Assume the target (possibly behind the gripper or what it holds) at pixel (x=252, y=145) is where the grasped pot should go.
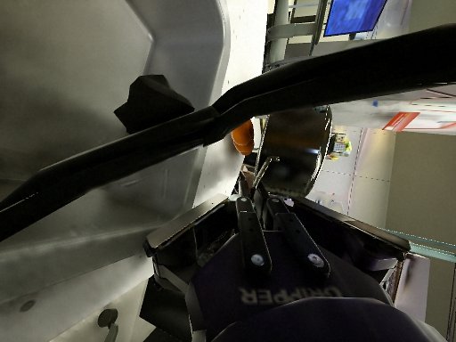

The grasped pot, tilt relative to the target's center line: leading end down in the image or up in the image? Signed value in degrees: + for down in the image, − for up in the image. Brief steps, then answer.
Leading end at (265, 145)
50 mm back along its center line: (305, 153)
If it were straight, that would be at (306, 150)
The difference has a component of 2.3 px down in the image
At about 0.82 px/mm, that's 2.3 / 0.82 = 2.8 mm
Its back end leans asin(2.8 / 50) = 3° that way, so its leading end points up in the image
Answer: -3
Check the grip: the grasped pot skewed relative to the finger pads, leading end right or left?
Left
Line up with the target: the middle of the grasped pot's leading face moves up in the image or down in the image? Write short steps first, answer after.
Leading end at (265, 145), target at (252, 145)
Gap along the axis ≈ 17.4 mm
Pushed straight on, it lands at (253, 143)
Its miss has a component of 1.6 px up in the image
Scale that way ≈ 0.75 px/mm
Offset = 1.6 / 0.75 = 2.1 mm
Answer: Down
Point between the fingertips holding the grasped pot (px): (249, 187)
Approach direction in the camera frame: [-0.94, -0.18, 0.31]
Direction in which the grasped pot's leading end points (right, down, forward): [-0.93, -0.23, 0.28]
